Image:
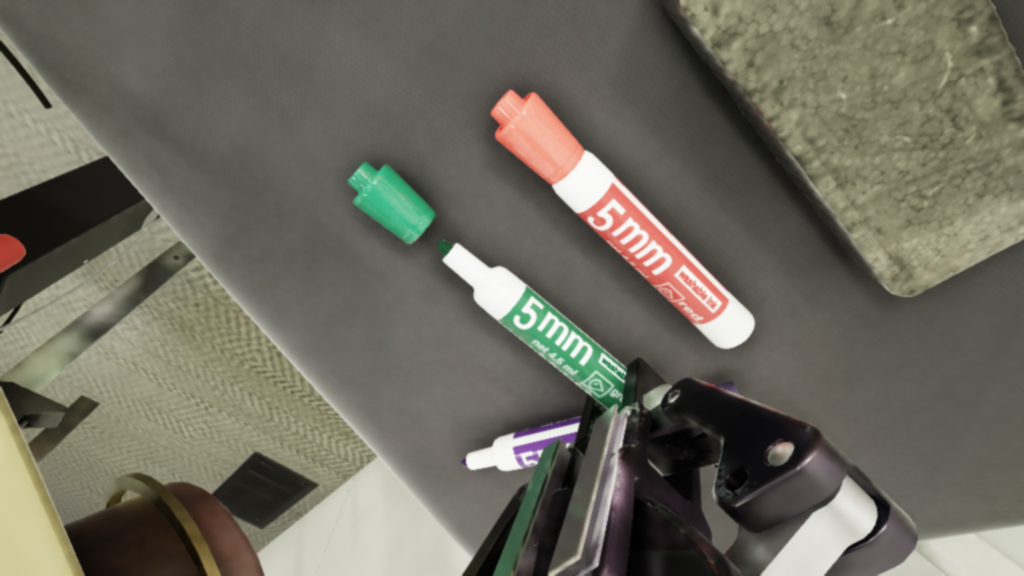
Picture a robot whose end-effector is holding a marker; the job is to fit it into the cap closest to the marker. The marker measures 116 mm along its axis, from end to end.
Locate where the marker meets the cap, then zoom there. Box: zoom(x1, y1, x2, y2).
zoom(390, 200, 510, 320)
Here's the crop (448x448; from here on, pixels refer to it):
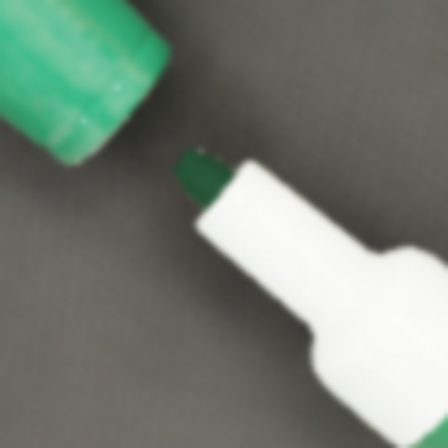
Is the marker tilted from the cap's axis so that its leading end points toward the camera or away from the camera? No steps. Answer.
Away
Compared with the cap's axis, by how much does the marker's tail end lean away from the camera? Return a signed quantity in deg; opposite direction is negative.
-9
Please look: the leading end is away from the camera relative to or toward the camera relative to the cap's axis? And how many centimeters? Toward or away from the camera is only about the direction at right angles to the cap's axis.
Can't tell exactly from this view: somewhere between 1.20 cm toward and 0.00 cm. I'd look again from closer, or from another side.
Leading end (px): (181, 158)
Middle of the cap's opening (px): (121, 107)
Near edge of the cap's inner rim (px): (129, 114)
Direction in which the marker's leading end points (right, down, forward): [-0.76, -0.63, -0.19]
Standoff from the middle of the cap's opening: 0.71 cm
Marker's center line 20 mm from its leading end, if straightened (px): (330, 287)
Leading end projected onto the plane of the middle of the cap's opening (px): (125, 110)
